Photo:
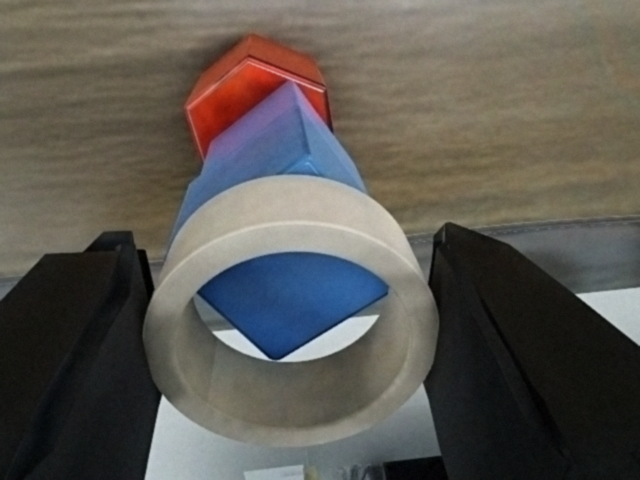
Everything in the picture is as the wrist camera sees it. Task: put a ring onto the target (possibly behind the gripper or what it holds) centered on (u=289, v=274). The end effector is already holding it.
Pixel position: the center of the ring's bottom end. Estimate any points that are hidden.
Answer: [292, 288]
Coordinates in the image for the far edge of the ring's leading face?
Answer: [298, 376]
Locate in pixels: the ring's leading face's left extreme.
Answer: [167, 296]
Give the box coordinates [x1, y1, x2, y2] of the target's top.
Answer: [156, 152, 410, 367]
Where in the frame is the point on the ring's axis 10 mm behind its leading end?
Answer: [293, 328]
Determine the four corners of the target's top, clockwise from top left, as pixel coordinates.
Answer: [156, 262], [308, 152], [410, 285], [274, 367]
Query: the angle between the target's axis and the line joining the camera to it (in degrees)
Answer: 34
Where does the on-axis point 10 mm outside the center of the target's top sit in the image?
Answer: [291, 312]
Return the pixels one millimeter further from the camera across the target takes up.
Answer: 5.0
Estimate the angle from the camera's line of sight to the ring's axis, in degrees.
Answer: 36
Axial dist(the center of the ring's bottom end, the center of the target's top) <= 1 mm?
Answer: Yes
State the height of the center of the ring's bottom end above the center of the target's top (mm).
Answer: 1
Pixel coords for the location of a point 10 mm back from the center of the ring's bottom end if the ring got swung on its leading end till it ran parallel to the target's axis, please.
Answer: [295, 327]
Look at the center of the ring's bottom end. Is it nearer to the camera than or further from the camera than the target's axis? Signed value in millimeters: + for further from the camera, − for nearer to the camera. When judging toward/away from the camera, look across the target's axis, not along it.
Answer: 2
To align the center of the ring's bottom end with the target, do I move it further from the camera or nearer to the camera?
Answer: Nearer
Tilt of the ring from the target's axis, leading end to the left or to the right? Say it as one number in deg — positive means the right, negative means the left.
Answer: 1
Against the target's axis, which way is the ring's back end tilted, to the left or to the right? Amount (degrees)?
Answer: 1° left
